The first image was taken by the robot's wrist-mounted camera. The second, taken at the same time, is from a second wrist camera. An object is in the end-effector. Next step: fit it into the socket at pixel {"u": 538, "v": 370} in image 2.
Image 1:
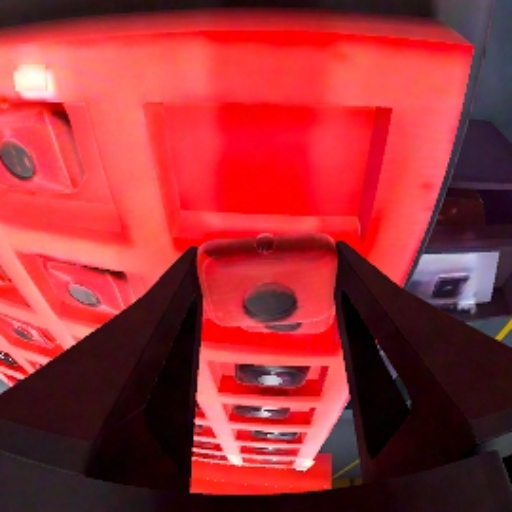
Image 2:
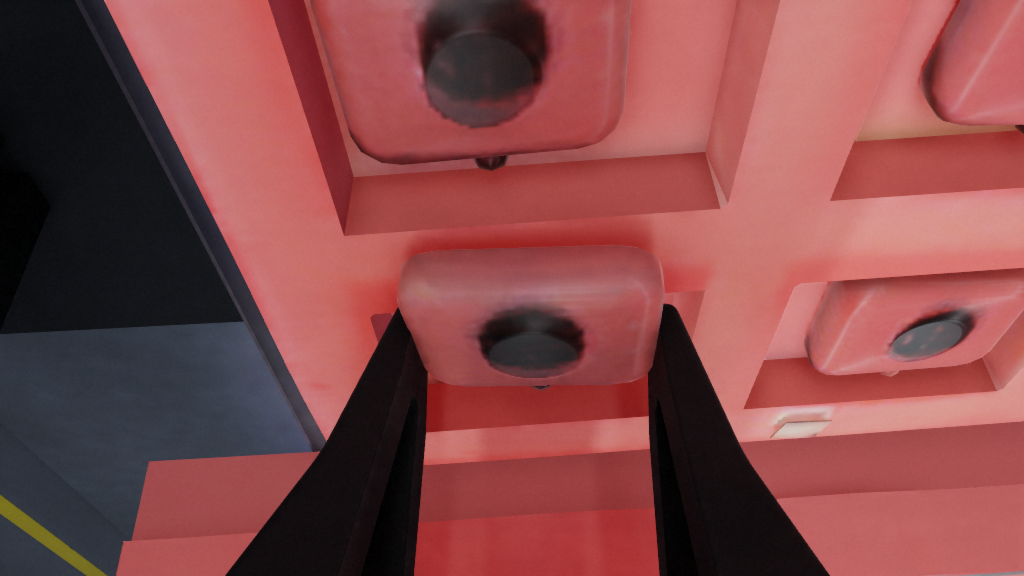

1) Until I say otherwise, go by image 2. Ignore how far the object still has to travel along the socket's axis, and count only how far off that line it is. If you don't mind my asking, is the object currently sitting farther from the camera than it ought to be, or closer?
closer
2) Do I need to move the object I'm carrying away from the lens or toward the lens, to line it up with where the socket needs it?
I need to move it away from the lens.
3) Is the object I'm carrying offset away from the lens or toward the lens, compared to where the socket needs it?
It's offset toward the lens.
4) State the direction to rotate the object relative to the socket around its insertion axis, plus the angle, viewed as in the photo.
clockwise, 4°
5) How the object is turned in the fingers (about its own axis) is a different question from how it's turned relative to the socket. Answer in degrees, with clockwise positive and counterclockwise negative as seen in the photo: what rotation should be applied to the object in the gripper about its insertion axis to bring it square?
+3°
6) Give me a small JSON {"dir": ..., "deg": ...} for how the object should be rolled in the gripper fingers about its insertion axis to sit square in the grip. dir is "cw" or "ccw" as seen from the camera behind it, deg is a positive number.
{"dir": "cw", "deg": 3}
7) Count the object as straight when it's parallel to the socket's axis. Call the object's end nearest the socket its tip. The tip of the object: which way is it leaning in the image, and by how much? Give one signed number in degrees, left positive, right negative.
-6°
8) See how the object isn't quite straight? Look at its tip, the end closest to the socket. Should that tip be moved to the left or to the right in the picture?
Left
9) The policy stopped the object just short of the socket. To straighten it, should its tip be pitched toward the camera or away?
Its tip should be pitched away from the camera.
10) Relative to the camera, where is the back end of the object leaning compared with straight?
Away from the camera
